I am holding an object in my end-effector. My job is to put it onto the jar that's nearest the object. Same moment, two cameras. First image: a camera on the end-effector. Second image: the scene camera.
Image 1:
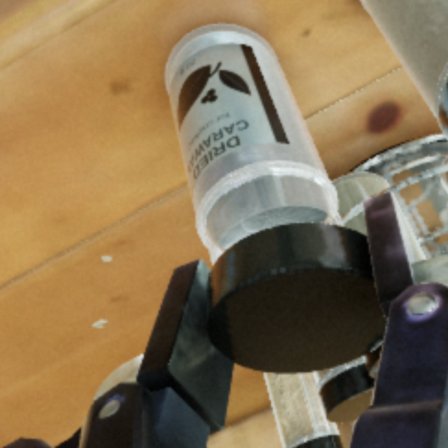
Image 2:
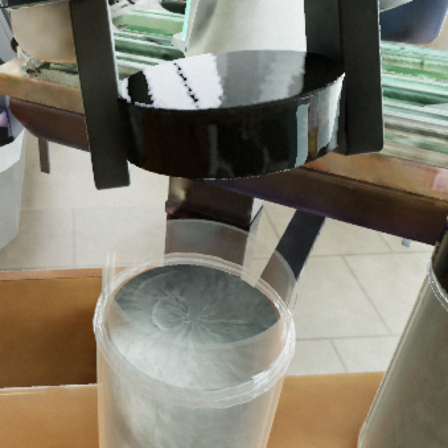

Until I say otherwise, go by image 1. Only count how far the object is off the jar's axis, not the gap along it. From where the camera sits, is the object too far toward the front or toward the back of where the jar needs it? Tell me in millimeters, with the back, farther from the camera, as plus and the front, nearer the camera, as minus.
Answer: -16.6 mm

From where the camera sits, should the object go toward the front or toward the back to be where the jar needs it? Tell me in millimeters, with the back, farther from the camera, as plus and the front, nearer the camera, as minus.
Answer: +16.6 mm

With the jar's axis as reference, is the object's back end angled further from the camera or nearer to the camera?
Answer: nearer

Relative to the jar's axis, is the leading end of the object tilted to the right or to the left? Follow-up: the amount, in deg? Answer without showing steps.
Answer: right, 9.5°

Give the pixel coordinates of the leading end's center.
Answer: (301, 285)

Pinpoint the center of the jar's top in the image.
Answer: (280, 250)

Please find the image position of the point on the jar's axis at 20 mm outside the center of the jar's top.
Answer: (299, 305)

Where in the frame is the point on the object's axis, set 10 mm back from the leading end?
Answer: (305, 319)

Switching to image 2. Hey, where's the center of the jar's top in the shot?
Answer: (197, 274)

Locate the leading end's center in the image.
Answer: (227, 135)

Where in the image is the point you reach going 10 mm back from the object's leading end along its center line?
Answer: (224, 87)

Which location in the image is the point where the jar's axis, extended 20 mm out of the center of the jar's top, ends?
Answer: (206, 194)

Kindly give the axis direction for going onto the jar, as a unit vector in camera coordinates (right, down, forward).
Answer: [0.01, 0.82, 0.57]

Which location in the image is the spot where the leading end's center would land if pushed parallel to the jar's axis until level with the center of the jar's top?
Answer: (215, 229)

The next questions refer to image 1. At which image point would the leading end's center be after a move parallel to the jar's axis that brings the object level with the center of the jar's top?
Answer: (277, 212)
